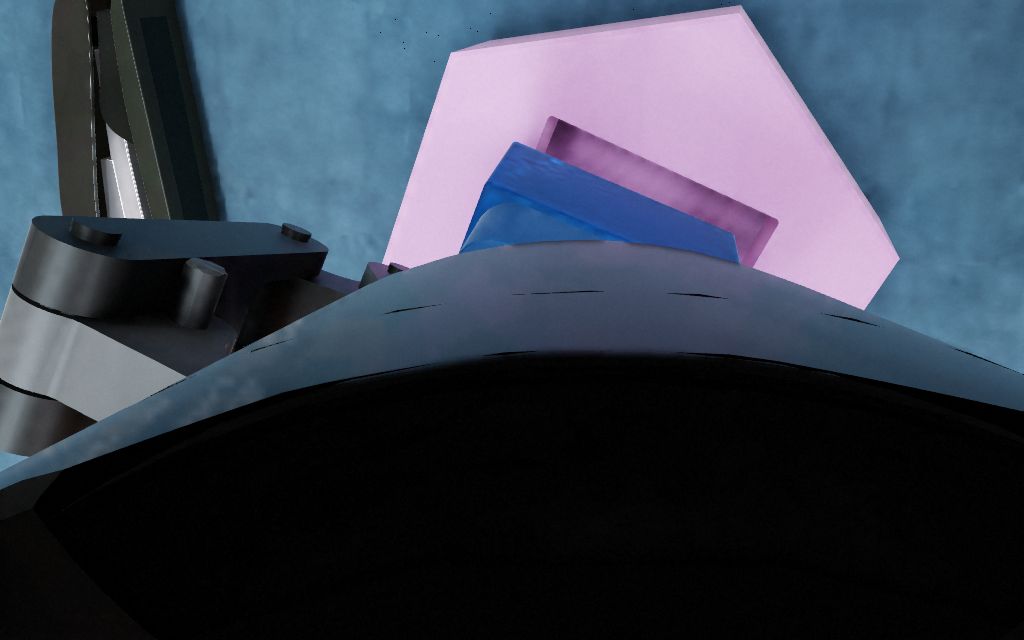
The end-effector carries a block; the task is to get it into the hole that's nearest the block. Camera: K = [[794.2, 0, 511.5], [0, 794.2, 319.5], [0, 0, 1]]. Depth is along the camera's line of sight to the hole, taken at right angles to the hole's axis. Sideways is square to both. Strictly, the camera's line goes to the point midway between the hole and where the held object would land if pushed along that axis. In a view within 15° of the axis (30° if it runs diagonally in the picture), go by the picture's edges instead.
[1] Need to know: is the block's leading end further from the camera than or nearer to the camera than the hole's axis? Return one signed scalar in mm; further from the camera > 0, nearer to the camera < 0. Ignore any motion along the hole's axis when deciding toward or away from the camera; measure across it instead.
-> 3.4
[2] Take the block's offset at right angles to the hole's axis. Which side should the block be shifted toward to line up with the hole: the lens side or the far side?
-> the lens side
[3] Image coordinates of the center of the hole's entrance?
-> (611, 272)
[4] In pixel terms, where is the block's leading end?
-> (578, 287)
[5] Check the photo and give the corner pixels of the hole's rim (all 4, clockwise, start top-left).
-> (549, 114), (780, 220), (666, 413), (467, 317)
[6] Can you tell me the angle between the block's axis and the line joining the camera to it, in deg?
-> 25
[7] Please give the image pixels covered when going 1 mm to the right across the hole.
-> 3.3
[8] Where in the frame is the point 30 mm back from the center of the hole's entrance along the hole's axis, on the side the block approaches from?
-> (594, 311)
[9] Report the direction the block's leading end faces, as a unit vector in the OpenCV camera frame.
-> [0.17, -0.45, 0.88]
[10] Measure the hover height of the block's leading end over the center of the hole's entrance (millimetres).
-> 12.4
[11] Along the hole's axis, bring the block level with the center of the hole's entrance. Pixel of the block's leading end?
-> (585, 272)
